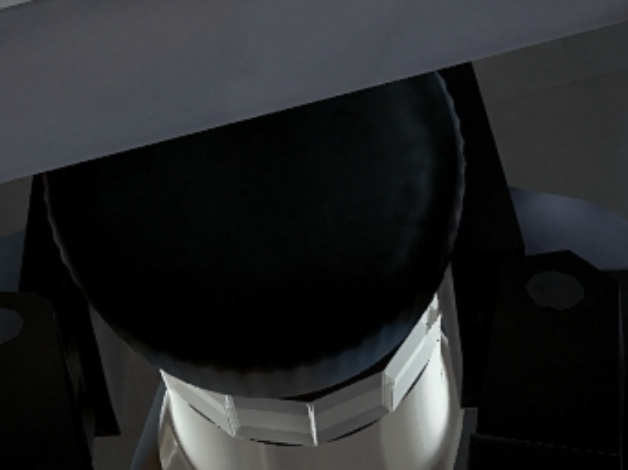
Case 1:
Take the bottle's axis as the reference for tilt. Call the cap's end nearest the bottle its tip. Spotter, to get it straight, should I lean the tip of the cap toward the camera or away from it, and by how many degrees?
Toward the camera, 8°

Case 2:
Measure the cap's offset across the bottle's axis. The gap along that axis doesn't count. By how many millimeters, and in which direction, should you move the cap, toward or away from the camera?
3 mm toward the camera

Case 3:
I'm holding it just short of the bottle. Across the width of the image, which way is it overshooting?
To the left.
